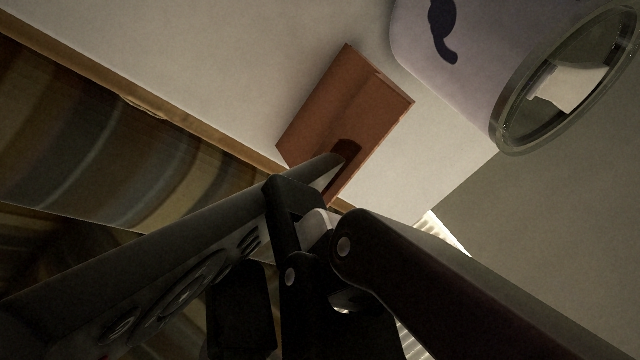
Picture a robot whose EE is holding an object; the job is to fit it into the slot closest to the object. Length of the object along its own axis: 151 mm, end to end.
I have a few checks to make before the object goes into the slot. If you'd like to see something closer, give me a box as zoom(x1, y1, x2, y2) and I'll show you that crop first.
zoom(70, 30, 380, 340)
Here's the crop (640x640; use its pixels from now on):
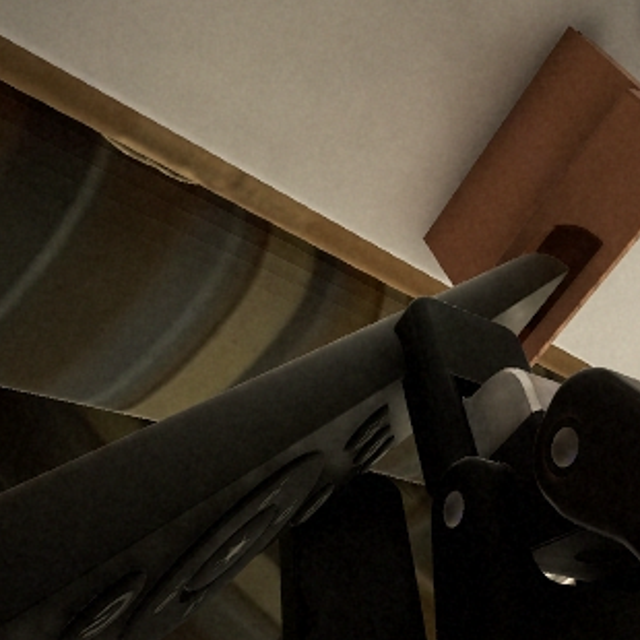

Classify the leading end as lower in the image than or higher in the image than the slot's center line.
Lower

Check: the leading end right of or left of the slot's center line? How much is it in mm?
Left, 4.0 mm

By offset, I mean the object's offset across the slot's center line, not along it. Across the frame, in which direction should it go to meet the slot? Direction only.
right

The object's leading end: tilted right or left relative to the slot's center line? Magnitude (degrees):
Right, 1.3 deg

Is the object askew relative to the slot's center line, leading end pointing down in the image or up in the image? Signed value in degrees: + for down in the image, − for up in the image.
0.2

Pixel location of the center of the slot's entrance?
(537, 279)

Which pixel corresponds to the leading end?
(509, 305)

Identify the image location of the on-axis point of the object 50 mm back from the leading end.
(419, 359)

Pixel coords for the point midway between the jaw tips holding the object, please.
(391, 403)

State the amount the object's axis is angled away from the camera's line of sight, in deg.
24.9 deg

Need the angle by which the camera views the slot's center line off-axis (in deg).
21.1 deg

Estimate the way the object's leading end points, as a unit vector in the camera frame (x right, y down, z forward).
[0.35, -0.22, 0.91]

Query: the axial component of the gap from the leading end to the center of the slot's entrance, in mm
11.9 mm

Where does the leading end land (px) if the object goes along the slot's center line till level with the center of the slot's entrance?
(523, 295)
